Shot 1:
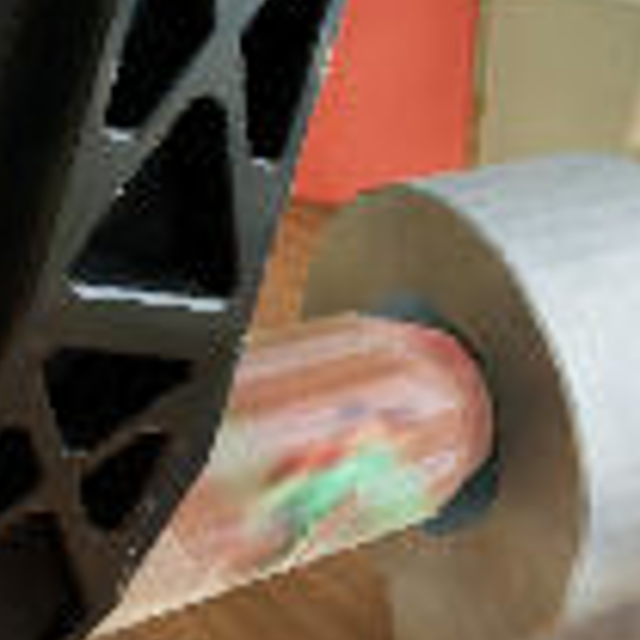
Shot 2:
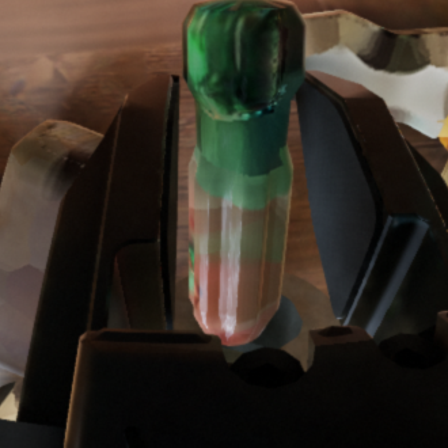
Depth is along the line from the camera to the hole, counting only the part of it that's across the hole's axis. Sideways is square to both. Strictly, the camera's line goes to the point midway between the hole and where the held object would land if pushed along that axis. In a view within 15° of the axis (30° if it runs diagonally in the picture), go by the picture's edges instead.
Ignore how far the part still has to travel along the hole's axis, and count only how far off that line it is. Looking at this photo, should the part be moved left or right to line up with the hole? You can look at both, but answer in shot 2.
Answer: It should be moved right.
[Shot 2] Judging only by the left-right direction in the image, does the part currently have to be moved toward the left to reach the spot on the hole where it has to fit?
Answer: No
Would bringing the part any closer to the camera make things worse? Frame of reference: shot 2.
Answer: Yes
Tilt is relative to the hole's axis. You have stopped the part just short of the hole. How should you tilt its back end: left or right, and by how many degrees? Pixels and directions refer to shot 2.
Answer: Right, 3°
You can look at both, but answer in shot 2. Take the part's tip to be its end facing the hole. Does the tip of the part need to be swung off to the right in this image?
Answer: No.
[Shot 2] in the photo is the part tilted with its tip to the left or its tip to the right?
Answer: right
